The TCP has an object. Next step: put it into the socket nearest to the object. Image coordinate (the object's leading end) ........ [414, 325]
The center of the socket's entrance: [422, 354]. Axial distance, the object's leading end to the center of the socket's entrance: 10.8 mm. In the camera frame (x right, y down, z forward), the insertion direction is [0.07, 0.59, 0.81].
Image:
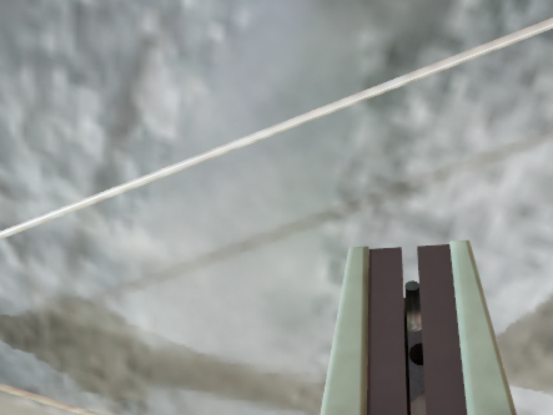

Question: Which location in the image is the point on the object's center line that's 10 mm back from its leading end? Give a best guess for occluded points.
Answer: [412, 296]
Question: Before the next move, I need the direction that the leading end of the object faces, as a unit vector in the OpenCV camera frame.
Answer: [0.08, 0.74, 0.67]
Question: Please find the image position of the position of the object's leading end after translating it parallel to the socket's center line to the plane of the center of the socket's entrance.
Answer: [415, 346]
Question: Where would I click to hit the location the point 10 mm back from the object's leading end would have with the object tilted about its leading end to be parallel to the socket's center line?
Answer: [413, 302]
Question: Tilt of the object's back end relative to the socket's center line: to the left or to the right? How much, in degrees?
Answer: 0°
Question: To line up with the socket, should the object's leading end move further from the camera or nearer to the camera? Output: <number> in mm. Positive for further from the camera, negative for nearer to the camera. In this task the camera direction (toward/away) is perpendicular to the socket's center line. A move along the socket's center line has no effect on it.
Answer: -2
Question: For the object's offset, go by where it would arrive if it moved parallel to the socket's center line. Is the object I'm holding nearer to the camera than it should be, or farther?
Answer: It's farther than it should be.
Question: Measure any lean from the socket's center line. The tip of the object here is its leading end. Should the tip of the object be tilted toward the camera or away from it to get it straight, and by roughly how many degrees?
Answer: Away from the camera, 12°
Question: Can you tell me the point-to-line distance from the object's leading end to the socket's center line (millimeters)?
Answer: 3 mm
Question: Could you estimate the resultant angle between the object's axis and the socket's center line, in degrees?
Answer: 12°
